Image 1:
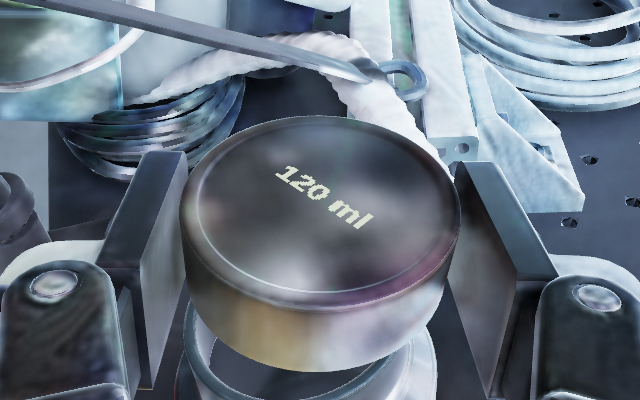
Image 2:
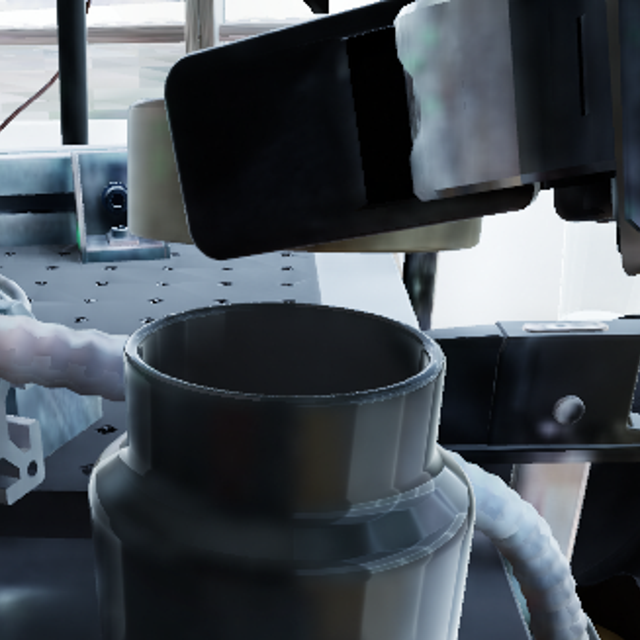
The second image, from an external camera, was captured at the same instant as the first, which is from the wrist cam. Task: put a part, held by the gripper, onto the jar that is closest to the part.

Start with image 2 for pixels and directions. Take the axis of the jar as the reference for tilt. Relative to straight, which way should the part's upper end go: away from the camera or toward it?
Its upper end should go toward the camera.

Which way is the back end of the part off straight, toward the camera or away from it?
Away from the camera, by 8.0°.

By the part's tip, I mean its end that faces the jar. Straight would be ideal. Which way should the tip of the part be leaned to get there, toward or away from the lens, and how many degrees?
Away from the lens, 8.0°

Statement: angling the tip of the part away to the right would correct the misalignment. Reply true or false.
true

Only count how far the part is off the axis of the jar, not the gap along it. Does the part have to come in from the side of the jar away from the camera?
Yes

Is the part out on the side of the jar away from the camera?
Yes

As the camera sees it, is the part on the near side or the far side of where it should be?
the far side

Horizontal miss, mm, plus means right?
2.0 mm

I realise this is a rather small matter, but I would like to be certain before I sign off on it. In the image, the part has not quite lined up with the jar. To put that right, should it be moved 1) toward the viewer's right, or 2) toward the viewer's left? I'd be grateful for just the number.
2

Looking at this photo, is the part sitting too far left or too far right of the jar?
It's sitting too far right.
